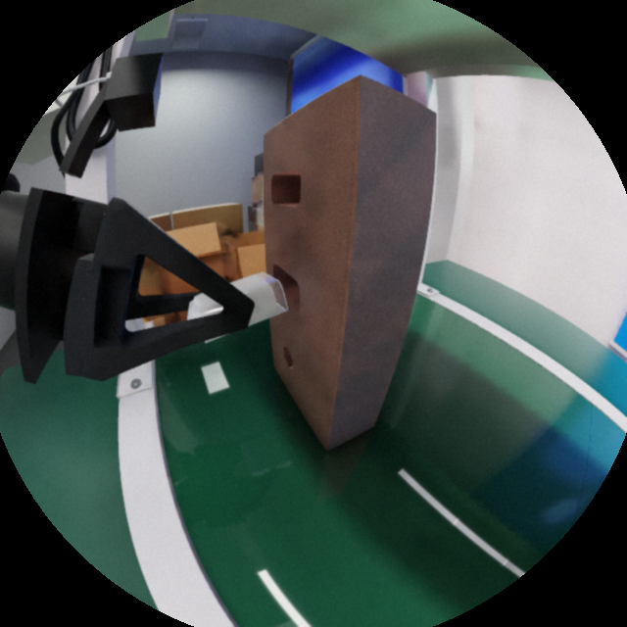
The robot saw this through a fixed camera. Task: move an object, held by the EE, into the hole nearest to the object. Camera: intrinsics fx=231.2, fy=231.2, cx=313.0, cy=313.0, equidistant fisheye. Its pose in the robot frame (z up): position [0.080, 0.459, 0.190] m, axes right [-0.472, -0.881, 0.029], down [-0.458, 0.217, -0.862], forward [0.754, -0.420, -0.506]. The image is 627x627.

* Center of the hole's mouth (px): (285, 285)
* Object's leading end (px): (282, 286)
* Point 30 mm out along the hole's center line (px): (236, 295)
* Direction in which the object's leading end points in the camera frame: [0.87, -0.35, 0.34]
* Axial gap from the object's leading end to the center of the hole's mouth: 2 mm
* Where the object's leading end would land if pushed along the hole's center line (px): (285, 285)
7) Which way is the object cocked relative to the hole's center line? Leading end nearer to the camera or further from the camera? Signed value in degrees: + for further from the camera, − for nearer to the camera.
-3
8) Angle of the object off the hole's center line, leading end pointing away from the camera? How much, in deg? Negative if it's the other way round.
-3
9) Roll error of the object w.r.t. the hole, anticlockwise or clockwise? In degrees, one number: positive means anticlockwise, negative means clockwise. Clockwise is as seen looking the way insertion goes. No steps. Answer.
10
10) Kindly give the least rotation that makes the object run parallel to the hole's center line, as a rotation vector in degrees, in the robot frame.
[9, 0, 0]
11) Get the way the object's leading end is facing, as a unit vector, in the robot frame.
[0.01, -0.99, 0.16]
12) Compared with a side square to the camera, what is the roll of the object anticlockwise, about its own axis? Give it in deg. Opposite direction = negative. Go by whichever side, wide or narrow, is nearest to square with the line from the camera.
-17
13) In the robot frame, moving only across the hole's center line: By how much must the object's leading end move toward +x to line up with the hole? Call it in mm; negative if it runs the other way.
0
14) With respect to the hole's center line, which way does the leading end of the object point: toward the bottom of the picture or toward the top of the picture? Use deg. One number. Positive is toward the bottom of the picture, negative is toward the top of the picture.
-8
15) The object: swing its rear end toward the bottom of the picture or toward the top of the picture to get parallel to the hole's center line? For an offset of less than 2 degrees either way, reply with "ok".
Up
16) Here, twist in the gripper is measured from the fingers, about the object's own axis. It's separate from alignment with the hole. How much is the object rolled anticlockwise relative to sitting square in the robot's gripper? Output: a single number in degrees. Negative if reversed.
7
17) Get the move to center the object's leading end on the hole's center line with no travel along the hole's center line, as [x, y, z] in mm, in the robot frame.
[0.2, 0.0, 0.0]
